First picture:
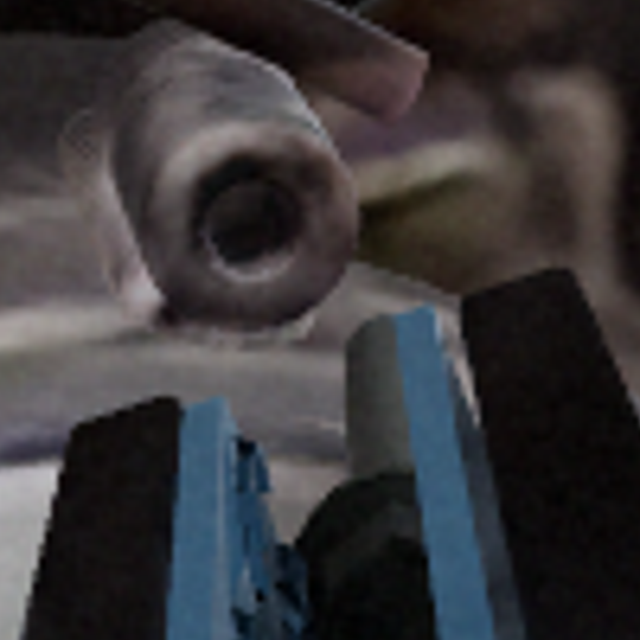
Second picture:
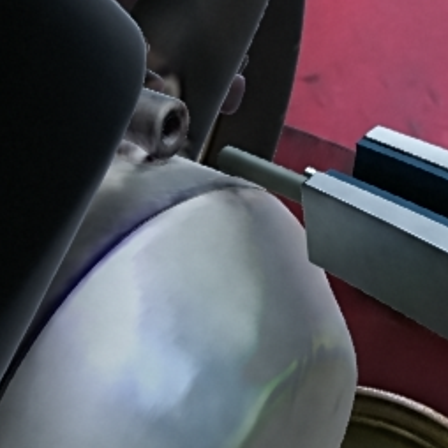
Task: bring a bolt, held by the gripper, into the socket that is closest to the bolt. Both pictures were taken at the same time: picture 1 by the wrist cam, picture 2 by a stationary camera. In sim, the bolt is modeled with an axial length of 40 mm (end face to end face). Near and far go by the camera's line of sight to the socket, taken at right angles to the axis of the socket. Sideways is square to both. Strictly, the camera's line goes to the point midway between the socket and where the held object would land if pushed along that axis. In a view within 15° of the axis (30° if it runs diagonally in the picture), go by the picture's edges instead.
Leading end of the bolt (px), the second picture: (224, 157)
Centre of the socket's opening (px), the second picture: (171, 130)
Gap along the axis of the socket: 10.9 mm
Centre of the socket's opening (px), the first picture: (252, 230)
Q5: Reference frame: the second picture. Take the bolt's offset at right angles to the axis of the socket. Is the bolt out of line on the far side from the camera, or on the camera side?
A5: On the far side from the camera, 8.4 mm.
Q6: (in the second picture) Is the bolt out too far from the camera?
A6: Yes
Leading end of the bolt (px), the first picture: (390, 355)
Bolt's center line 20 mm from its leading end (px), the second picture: (289, 184)
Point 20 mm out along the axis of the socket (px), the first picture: (306, 348)
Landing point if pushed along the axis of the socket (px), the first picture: (356, 291)
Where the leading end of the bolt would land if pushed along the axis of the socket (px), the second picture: (187, 143)
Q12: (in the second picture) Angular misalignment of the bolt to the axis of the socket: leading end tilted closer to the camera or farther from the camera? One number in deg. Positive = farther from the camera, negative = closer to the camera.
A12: +11
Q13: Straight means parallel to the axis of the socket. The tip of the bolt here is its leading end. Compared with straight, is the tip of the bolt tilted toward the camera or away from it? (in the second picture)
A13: The tip is tilted 11° away from the camera.
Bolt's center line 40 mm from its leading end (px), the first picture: (411, 621)
